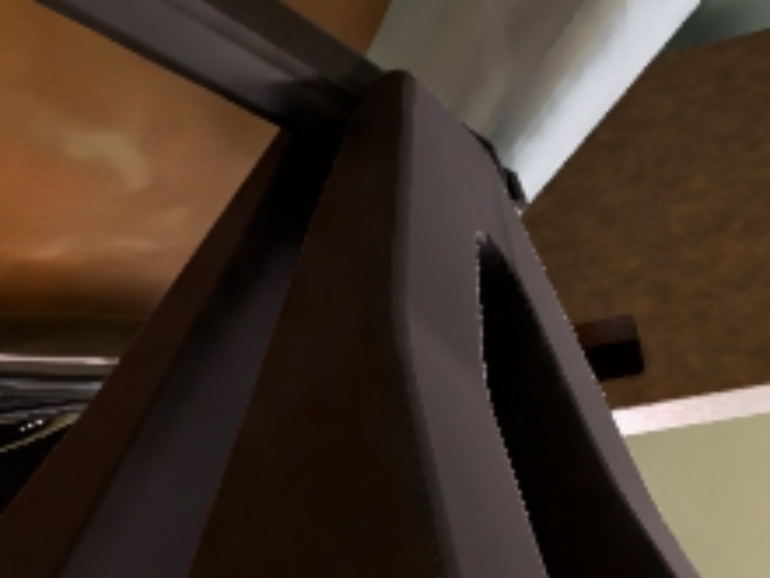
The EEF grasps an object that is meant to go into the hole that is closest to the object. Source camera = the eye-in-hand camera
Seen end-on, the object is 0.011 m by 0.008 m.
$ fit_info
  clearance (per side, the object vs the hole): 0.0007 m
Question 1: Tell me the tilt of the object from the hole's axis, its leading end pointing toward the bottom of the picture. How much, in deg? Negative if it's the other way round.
0
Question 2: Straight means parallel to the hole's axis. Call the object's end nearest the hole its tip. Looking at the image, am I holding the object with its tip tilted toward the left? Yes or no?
No
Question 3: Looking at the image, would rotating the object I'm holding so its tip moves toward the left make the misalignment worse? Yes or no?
No
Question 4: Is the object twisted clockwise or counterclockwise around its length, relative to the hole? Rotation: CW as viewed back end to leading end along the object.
counterclockwise
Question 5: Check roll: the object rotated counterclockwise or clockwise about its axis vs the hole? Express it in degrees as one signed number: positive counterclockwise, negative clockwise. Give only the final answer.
+12
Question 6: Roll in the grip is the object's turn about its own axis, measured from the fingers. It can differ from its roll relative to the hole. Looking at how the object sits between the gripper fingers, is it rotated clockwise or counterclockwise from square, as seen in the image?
Counterclockwise
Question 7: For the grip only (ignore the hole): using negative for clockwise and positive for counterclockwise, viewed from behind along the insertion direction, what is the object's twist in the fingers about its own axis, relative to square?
7°
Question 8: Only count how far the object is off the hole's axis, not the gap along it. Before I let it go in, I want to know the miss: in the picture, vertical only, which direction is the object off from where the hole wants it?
Up
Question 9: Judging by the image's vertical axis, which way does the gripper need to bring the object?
Down
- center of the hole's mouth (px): (600, 350)
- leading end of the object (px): (475, 200)
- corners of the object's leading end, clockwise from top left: (419, 191), (508, 141), (534, 209), (442, 259)
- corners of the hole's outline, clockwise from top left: (556, 327), (633, 313), (646, 373), (566, 387)
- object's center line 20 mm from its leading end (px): (365, 138)
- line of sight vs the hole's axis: 13°
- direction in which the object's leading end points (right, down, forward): [0.51, 0.31, 0.80]
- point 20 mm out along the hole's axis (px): (575, 326)
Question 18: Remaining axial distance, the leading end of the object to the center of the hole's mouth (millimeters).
Can't tell exactly from nearly end-on: probably 59 to 76 mm. A side view would settle it.
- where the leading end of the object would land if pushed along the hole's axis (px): (591, 322)
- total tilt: 12°
